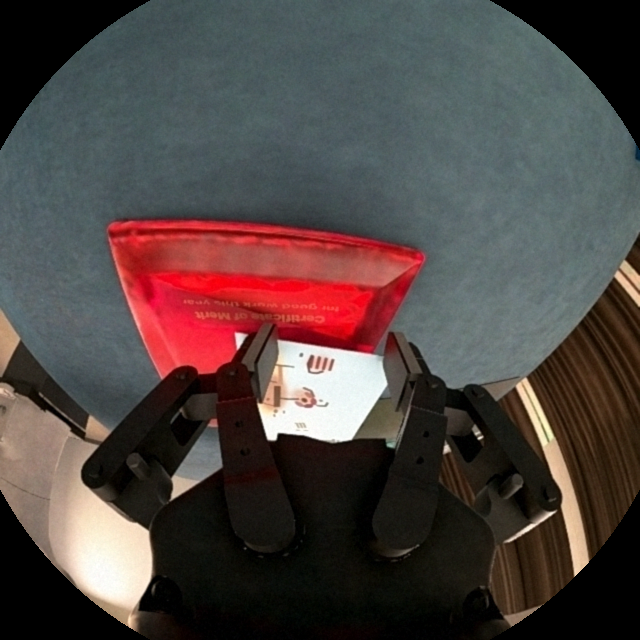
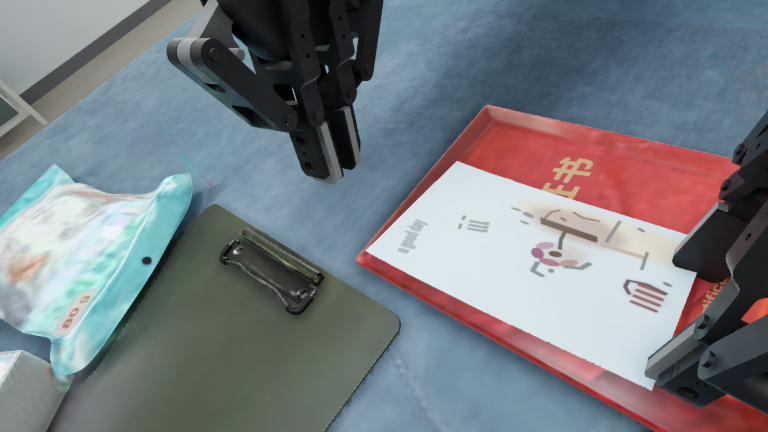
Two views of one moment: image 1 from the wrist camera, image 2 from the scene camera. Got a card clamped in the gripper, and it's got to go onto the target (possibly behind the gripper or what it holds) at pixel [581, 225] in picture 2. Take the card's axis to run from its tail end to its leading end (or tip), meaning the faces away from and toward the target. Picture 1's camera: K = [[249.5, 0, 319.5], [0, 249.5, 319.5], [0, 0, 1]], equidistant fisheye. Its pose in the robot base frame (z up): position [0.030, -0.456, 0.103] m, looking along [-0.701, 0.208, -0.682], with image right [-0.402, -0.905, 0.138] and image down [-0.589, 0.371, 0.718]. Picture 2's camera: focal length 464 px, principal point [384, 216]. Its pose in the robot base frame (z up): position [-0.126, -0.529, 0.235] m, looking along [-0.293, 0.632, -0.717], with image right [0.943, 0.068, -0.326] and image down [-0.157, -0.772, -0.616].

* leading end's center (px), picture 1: [309, 396]
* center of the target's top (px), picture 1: [259, 382]
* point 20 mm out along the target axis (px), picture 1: [259, 407]
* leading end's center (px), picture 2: [561, 262]
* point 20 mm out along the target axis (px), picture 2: [580, 202]
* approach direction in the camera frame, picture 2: [0.33, 0.62, 0.72]
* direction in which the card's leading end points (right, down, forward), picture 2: [0.16, 0.74, 0.65]
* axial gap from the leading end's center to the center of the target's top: 15 mm
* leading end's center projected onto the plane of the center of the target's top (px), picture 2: [563, 277]
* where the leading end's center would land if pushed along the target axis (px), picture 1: [306, 378]
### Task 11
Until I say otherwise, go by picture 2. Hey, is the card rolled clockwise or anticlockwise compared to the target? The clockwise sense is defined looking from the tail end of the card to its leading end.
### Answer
anticlockwise
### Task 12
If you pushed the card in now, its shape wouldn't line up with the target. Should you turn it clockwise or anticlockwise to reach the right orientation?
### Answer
Turn it clockwise.
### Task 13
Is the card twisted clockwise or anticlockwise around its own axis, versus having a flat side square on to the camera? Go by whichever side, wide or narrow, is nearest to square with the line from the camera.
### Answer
clockwise
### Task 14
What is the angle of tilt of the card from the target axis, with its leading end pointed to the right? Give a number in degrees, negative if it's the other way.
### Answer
-8
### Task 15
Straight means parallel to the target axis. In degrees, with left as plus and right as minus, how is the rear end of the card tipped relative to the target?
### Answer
-8°
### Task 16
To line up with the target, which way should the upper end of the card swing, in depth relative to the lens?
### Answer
Toward the lens
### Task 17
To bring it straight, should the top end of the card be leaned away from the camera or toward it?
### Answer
Lean it 10 degrees toward the camera.
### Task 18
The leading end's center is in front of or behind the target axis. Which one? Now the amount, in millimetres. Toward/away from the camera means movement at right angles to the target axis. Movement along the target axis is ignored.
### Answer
33 mm in front
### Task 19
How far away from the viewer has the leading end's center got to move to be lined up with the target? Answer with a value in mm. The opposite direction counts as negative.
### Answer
33
